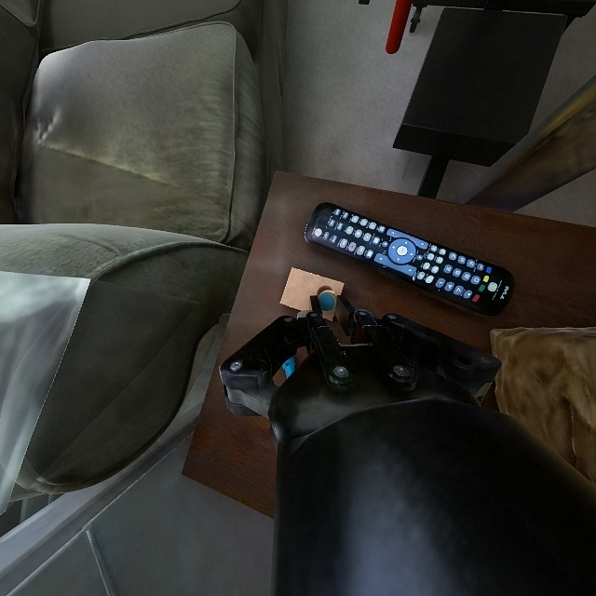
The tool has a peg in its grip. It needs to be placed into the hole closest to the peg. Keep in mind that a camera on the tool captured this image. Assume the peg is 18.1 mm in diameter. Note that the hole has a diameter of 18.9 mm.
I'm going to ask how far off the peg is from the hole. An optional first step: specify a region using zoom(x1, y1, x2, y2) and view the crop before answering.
zoom(280, 260, 380, 360)
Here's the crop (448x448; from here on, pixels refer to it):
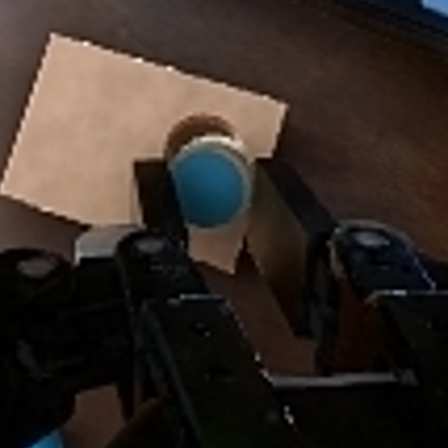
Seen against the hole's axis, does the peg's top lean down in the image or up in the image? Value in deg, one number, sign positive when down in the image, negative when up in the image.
12
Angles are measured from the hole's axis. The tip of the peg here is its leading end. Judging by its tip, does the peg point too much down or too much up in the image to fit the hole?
up
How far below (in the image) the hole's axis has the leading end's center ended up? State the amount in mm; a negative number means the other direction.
5.7
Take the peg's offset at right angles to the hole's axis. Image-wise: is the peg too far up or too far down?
Too far down
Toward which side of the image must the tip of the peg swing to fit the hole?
Left
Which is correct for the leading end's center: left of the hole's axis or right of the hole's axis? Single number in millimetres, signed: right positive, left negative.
2.1
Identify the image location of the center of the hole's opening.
[203, 153]
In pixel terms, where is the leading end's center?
[213, 174]
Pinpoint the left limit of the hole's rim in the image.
[162, 154]
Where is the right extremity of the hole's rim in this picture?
[244, 152]
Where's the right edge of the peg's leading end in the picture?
[254, 174]
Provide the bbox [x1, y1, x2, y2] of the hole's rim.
[162, 114, 243, 193]
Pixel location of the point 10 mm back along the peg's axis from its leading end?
[211, 180]
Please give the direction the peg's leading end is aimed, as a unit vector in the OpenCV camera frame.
[0.21, -0.12, 0.97]
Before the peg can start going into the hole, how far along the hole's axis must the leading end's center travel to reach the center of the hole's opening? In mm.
Unclear from nearly end-on: roughly 0 to 12 mm. A side view would help.
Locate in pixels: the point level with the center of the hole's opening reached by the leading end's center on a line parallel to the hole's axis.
[212, 177]
